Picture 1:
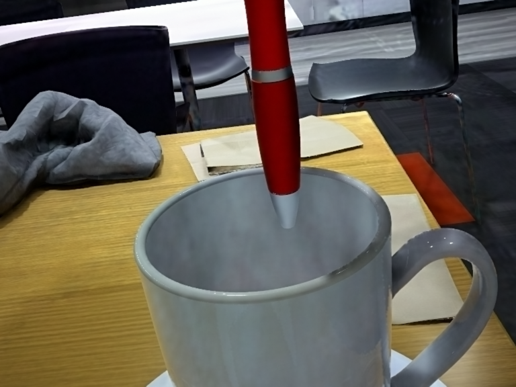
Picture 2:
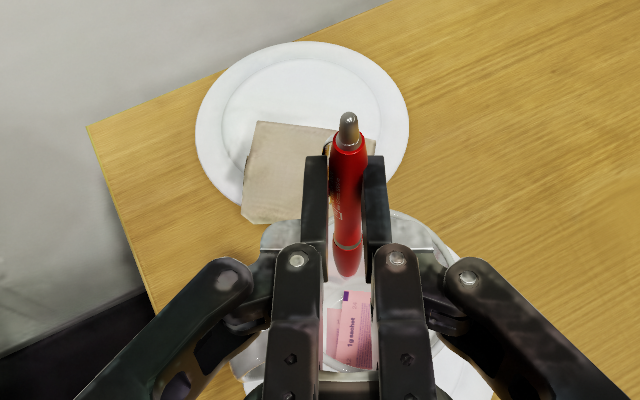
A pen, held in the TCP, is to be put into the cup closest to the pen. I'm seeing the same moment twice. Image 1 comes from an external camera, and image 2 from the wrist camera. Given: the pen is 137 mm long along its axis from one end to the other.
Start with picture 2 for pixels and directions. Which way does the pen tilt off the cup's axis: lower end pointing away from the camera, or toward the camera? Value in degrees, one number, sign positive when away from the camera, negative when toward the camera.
-1
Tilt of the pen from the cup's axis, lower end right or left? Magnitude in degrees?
right, 1 degree
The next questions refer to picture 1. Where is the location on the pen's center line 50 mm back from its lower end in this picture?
(272, 81)
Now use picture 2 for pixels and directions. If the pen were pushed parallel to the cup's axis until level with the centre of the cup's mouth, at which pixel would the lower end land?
(347, 277)
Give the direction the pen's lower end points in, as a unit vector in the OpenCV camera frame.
[0.04, 0.46, 0.89]
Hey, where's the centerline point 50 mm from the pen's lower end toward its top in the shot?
(347, 238)
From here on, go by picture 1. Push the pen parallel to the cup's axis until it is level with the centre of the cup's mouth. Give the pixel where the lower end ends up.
(288, 230)
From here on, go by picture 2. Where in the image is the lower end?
(347, 276)
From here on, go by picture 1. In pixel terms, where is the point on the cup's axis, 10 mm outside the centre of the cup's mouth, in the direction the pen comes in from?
(256, 194)
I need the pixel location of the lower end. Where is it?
(288, 226)
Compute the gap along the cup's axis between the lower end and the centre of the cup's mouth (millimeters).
1.6 mm
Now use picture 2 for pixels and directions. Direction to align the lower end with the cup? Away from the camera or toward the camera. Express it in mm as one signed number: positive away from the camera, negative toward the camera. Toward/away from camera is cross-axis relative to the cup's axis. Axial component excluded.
-2.4
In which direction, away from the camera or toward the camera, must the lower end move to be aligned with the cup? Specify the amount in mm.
toward, 2.4 mm
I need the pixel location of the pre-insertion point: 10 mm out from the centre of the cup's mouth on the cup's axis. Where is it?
(373, 279)
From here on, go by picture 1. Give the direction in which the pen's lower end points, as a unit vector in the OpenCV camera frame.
[0.12, 0.88, 0.46]
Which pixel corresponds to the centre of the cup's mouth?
(259, 219)
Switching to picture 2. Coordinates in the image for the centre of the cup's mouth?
(372, 285)
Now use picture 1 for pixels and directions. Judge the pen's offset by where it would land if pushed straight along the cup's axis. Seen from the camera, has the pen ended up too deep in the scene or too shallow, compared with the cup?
Too shallow
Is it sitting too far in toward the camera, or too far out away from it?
Too far in toward the camera
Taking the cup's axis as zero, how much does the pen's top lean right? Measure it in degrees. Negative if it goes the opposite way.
0
